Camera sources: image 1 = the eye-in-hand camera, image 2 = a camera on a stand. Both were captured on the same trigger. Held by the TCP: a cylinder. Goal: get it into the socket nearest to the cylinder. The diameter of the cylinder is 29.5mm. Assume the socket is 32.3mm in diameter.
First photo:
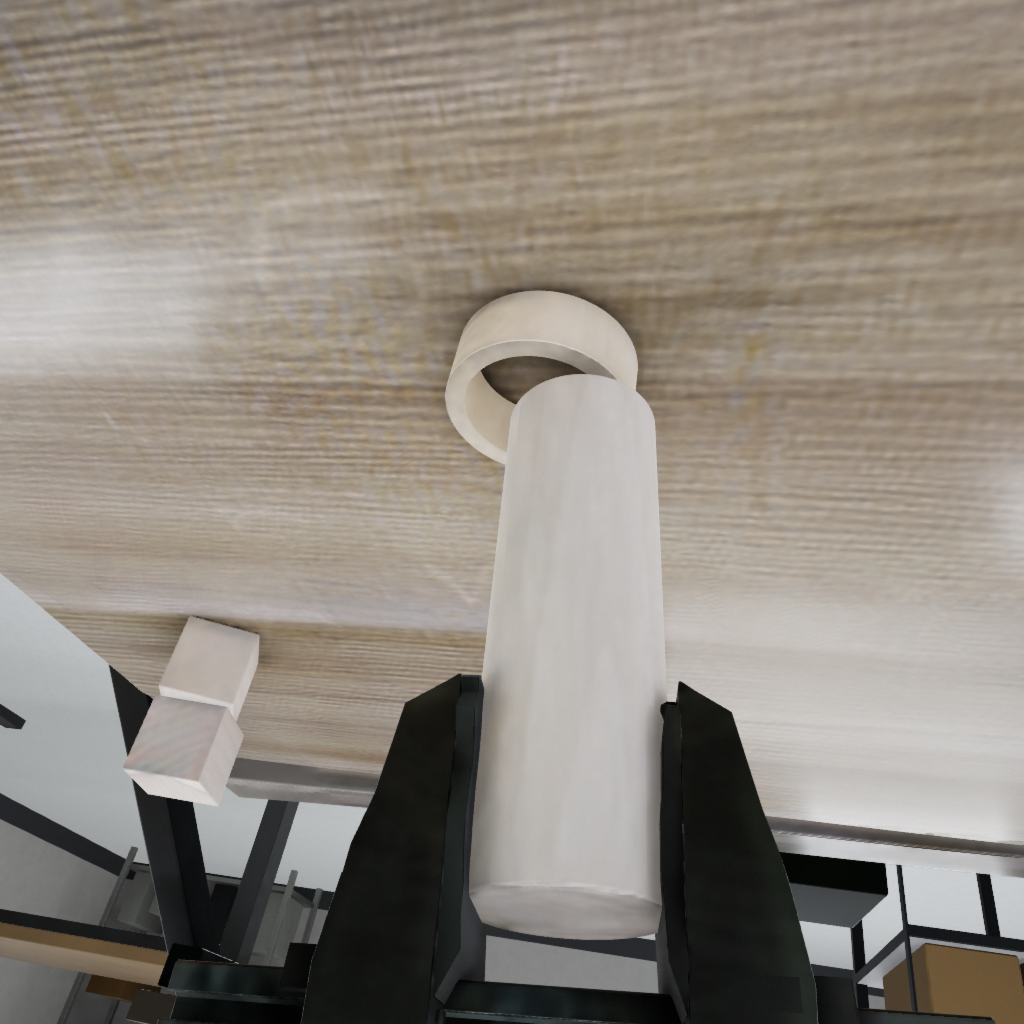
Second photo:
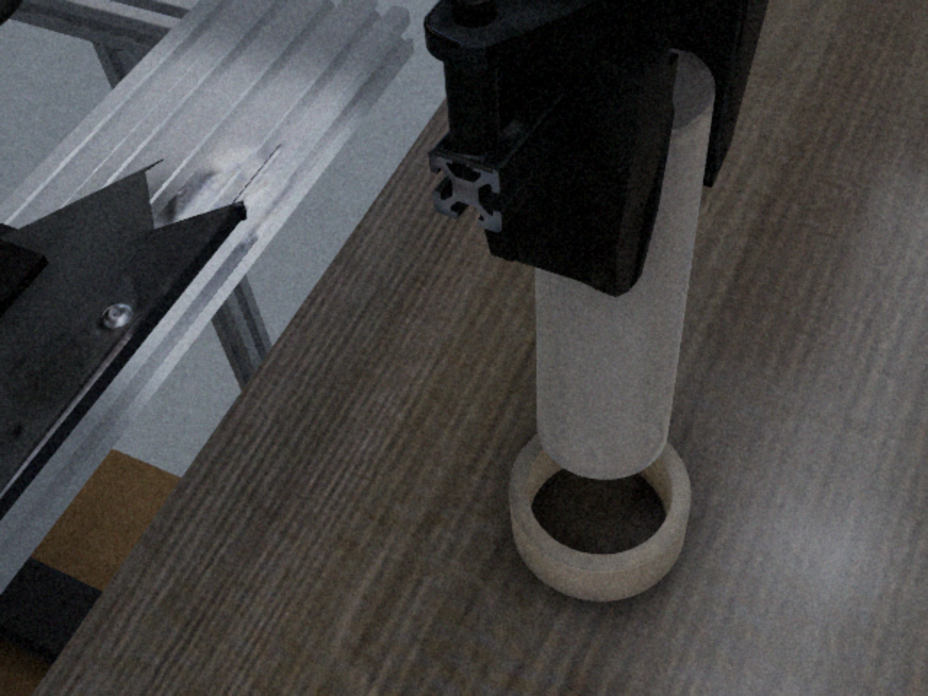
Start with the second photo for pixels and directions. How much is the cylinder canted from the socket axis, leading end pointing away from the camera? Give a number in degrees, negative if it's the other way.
-5
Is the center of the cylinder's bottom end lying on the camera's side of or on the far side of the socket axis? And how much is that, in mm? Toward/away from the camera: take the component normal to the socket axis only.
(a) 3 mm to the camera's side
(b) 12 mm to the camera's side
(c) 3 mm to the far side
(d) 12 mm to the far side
d
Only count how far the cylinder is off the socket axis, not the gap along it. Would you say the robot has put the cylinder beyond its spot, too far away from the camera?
Yes
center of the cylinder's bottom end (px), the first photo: (582, 427)
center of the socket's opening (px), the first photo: (537, 413)
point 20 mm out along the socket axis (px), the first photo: (523, 484)
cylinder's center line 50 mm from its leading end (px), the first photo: (574, 641)
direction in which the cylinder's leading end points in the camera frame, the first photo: [0.08, -0.78, 0.62]
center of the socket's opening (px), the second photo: (599, 488)
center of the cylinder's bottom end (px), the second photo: (602, 427)
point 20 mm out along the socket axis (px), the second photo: (601, 441)
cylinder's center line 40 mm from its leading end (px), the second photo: (609, 304)
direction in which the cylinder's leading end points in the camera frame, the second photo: [0.06, 0.67, 0.74]
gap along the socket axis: 7 mm
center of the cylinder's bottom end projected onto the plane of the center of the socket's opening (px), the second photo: (601, 444)
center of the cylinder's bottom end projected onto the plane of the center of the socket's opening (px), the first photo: (586, 401)
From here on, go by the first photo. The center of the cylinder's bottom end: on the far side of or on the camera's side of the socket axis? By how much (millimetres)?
camera's side, 6 mm
